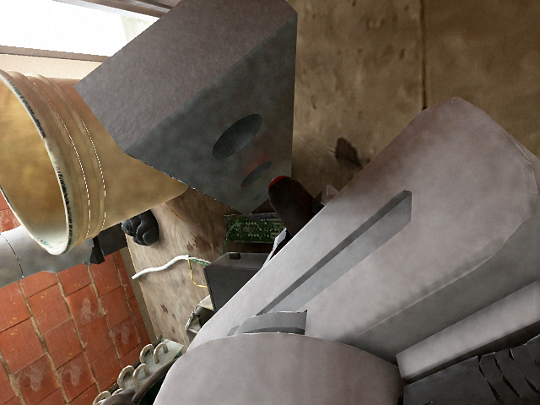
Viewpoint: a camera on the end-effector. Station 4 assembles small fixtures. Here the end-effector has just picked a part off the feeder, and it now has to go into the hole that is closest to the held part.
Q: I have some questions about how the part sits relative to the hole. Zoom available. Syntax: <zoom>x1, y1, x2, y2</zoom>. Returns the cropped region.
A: <zoom>220, 130, 330, 240</zoom>
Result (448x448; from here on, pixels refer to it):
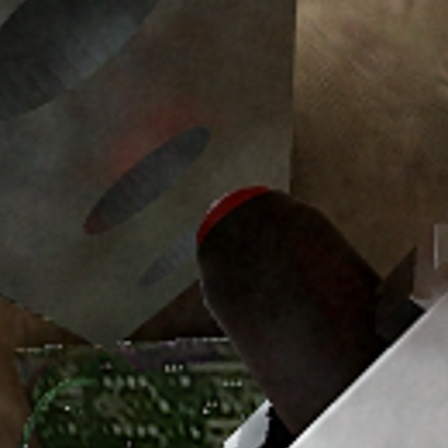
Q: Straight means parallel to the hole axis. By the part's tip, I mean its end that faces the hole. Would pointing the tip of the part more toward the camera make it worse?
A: No
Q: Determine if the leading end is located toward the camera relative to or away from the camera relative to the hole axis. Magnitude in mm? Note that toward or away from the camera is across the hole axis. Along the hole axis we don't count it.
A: Unclear from this view: somewhere between 6.0 mm toward and 6.0 mm away. A closer look or another angle would help.
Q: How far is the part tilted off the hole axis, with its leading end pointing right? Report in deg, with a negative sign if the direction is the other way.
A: 3
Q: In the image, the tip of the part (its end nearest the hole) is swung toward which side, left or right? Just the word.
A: right
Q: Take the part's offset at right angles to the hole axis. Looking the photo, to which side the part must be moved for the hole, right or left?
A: Left
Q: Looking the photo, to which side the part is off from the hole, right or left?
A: Right
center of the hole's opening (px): [148, 181]
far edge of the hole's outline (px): [161, 194]
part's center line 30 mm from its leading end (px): [323, 335]
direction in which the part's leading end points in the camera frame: [-0.54, -0.75, 0.37]
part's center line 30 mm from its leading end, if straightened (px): [333, 335]
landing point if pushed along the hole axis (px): [178, 149]
